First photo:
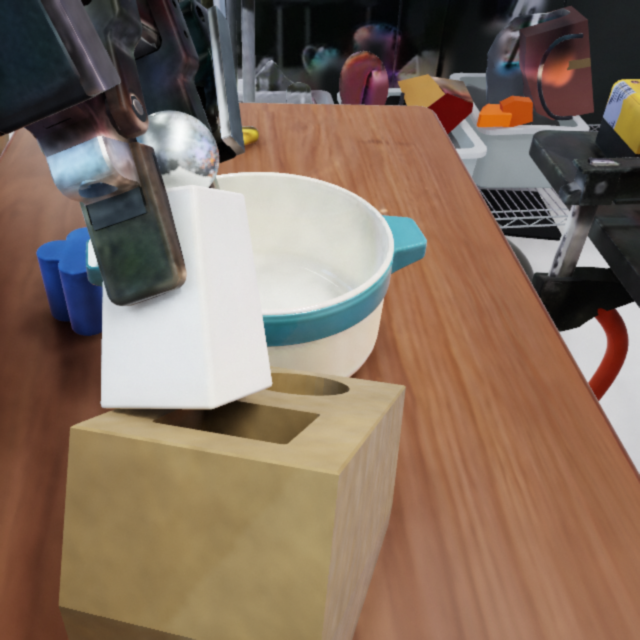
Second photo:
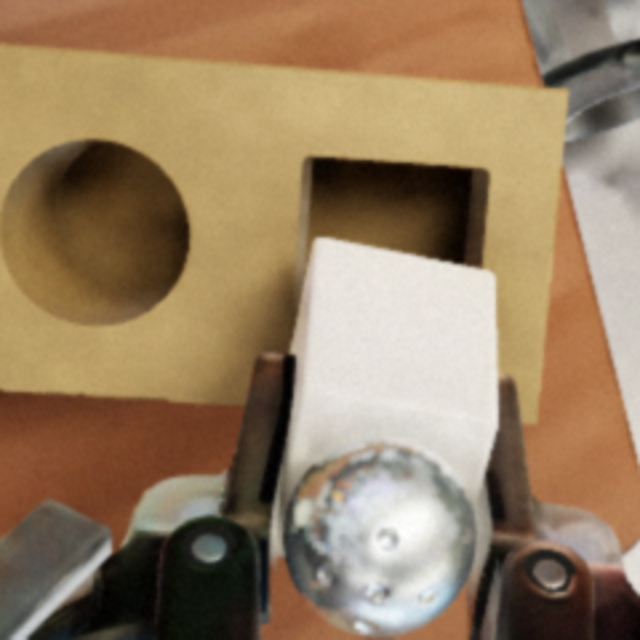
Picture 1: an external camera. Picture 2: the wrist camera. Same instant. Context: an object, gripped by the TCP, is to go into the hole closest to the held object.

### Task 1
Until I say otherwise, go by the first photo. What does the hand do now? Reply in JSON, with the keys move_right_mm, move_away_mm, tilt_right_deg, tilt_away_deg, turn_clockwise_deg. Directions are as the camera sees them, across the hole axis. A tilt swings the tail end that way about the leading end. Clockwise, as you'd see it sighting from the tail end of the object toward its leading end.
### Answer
{"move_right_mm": 14.6, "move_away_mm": -5.2, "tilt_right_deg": 9, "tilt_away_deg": -4, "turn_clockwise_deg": -8}
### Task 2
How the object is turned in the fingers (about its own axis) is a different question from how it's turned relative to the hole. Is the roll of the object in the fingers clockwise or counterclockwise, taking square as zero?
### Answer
clockwise
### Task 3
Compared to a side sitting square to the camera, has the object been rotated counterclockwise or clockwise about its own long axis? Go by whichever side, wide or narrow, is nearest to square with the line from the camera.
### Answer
clockwise
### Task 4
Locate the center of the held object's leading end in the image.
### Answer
[190, 397]
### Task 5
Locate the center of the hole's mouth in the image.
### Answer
[241, 417]
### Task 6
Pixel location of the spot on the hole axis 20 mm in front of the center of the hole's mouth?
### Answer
[248, 347]
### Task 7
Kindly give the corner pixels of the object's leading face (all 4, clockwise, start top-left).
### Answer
[98, 409], [172, 387], [274, 387], [213, 410]
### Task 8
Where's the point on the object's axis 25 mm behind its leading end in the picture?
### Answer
[183, 309]
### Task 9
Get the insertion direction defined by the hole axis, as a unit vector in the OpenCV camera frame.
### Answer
[-0.10, 0.99, 0.11]
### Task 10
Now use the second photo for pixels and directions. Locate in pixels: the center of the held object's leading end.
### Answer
[386, 336]
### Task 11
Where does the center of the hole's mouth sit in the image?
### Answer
[390, 255]
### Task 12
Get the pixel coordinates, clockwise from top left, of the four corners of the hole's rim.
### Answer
[302, 154], [490, 168], [474, 353], [290, 340]
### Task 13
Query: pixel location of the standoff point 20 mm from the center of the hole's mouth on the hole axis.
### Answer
[391, 272]
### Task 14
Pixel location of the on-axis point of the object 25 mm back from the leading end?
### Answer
[384, 393]
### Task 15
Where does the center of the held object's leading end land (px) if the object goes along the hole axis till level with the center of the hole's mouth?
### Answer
[386, 331]
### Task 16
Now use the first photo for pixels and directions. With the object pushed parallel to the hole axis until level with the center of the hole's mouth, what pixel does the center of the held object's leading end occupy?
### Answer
[189, 409]
